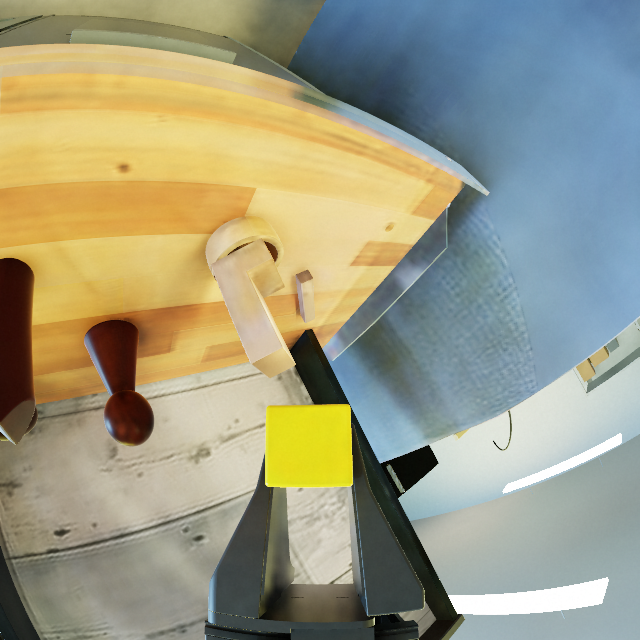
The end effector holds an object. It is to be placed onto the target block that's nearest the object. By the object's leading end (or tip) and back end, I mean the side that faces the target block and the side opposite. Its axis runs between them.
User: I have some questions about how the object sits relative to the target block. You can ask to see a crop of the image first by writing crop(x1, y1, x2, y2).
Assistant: crop(190, 270, 430, 510)
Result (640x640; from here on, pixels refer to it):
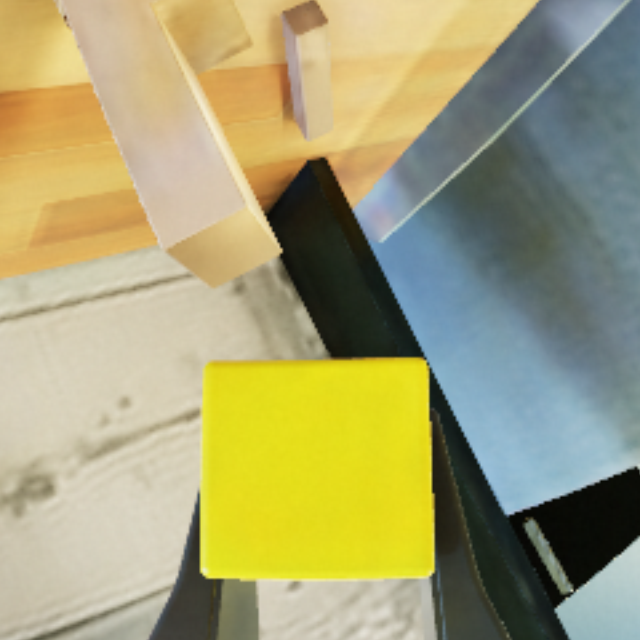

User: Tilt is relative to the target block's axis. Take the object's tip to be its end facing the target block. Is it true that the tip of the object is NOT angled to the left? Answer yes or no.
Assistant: yes

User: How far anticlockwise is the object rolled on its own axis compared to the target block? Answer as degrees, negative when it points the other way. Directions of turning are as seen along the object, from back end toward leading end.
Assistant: -5.5

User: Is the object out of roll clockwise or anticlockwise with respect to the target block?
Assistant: Clockwise

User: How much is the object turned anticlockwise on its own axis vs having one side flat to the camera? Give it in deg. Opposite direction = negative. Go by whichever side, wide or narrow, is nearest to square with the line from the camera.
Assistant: 3.6

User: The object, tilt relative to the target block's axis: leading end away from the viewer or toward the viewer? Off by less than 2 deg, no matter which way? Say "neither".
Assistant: neither
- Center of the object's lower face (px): (328, 390)
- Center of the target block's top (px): (230, 252)
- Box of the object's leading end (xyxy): [201, 354, 427, 412]
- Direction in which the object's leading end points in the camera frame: [-0.02, -0.90, 0.43]
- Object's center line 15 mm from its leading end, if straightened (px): (371, 472)
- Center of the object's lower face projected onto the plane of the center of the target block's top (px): (253, 242)
